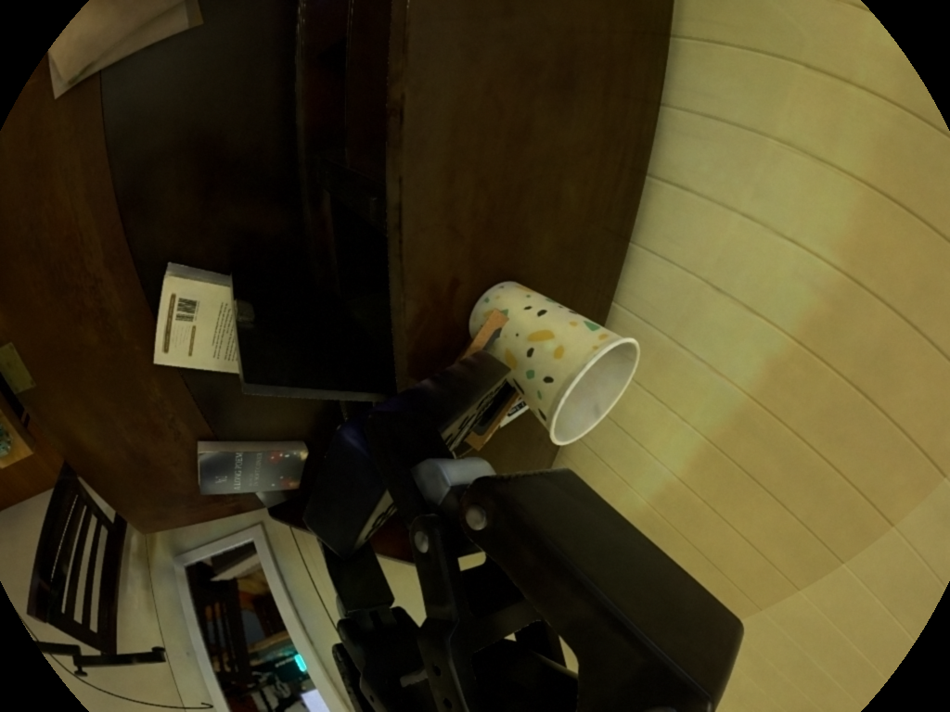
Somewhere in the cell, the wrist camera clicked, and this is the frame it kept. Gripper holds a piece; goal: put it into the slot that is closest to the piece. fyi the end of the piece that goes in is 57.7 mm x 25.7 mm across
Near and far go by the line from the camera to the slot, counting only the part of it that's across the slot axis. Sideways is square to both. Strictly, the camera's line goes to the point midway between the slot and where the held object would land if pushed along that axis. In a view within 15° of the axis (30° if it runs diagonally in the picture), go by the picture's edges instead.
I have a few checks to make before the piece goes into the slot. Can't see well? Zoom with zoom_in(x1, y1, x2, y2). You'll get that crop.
zoom_in(250, 270, 550, 570)
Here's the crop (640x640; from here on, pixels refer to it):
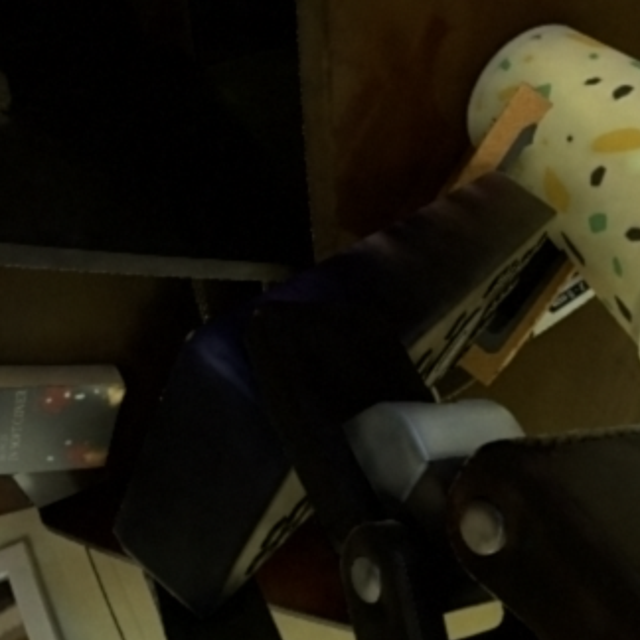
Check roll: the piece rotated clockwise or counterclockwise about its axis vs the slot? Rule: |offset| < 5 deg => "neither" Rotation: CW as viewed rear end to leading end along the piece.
neither
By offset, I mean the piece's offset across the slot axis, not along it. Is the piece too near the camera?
No
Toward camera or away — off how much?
4.7 mm away from the camera.
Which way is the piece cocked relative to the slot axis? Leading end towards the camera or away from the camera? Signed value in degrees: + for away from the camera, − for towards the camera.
-5
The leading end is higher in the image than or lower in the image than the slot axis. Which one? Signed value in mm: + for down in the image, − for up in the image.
0.8
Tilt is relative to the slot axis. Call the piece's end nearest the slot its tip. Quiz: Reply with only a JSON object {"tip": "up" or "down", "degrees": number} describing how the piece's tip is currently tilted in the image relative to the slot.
{"tip": "up", "degrees": 4}
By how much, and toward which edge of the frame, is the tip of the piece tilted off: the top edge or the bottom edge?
4° toward the top edge
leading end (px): (483,260)
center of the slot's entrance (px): (512,240)
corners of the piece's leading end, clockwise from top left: (496,168), (560,213), (472,344), (414,302)
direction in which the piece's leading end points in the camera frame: [0.33, -0.19, 0.92]
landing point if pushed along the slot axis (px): (502,249)
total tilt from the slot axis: 7 deg
